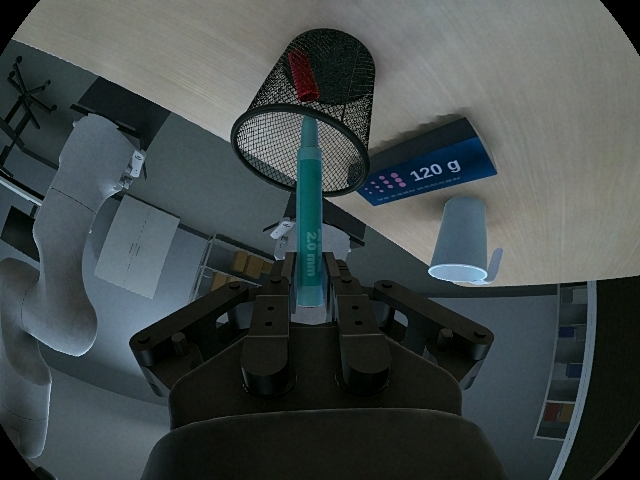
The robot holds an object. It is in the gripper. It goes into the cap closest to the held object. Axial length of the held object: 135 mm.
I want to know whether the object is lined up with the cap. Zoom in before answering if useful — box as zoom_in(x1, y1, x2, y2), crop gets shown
zoom_in(260, 60, 360, 160)
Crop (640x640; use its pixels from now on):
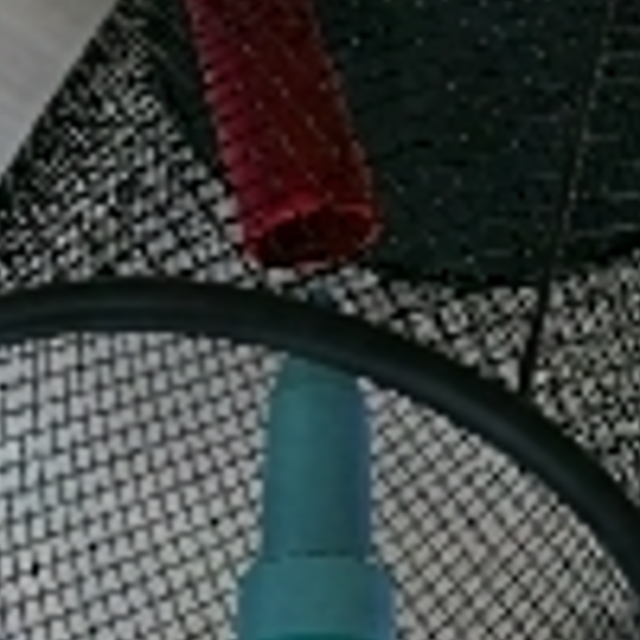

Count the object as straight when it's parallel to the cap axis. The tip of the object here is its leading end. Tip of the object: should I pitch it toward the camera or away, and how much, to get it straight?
Toward, 9°

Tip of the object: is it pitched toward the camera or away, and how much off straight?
Away, 9°

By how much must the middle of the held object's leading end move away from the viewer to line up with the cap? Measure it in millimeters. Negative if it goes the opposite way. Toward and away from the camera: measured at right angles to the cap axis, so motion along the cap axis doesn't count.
+8.9

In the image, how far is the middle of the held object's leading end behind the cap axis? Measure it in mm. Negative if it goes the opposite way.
-8.9

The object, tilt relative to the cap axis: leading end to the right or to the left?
right
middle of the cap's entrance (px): (314, 238)
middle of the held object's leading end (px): (319, 292)
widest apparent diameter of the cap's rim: 119 px
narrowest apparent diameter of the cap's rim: 50 px
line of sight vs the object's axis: 58°
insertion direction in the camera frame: [-0.24, -0.97, -0.10]
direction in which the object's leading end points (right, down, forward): [-0.01, -1.00, 0.03]
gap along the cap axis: 11.1 mm
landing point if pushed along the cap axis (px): (296, 208)
